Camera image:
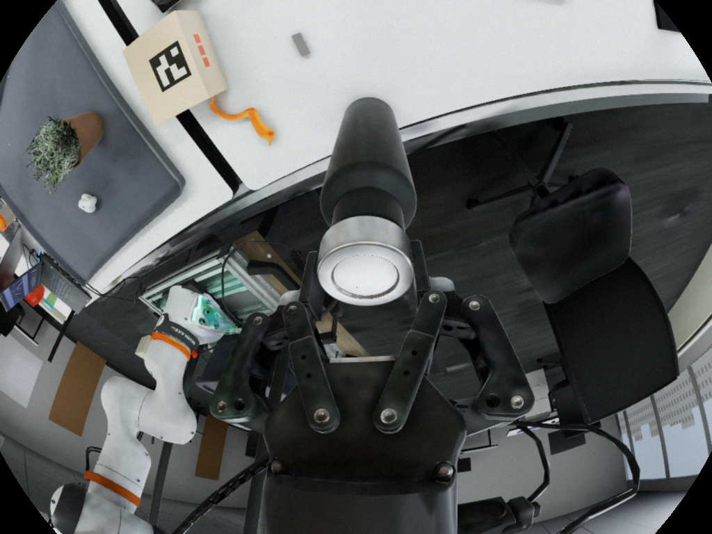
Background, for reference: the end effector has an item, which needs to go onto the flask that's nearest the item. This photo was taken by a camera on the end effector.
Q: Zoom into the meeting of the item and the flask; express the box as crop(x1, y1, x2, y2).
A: crop(320, 160, 450, 290)
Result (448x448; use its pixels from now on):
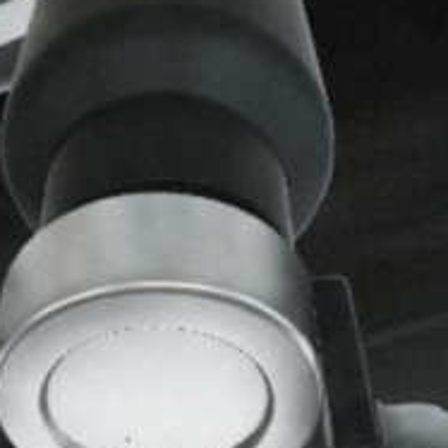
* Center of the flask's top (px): (165, 286)
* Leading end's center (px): (158, 316)
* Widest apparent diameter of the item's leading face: 314 px
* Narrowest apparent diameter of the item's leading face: 224 px
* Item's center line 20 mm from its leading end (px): (157, 402)
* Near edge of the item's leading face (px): (160, 190)
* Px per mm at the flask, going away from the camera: 4.1
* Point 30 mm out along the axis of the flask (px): (162, 413)
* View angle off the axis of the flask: 42 degrees
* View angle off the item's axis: 45 degrees
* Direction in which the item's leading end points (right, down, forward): [0.03, -0.74, 0.67]
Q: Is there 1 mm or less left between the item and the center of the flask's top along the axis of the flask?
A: No
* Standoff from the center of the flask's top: 5.3 mm
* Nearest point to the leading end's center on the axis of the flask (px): (164, 307)
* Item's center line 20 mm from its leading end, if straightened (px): (156, 400)
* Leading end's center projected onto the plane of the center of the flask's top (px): (158, 296)
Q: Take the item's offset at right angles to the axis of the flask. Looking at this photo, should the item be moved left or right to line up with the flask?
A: It should be moved right.
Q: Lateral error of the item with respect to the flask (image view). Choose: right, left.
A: Left
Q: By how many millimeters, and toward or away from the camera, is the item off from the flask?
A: 2.4 mm away from the camera.
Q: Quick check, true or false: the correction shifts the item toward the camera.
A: True
